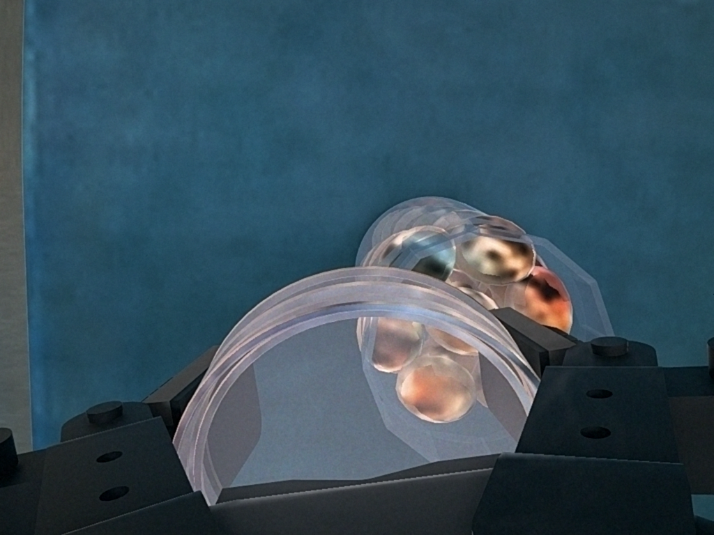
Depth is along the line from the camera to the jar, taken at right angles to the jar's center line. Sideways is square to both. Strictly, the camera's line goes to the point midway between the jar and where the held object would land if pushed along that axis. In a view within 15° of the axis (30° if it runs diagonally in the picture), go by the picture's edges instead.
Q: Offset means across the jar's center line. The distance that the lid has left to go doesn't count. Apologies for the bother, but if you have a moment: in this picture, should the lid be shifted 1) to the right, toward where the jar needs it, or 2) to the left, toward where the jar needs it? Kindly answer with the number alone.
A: 1
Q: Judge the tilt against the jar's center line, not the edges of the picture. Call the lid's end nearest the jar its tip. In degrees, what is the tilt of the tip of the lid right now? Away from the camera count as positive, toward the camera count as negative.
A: -6°
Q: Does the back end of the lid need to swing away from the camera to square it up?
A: No
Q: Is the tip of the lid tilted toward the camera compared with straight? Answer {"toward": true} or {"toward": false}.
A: {"toward": true}
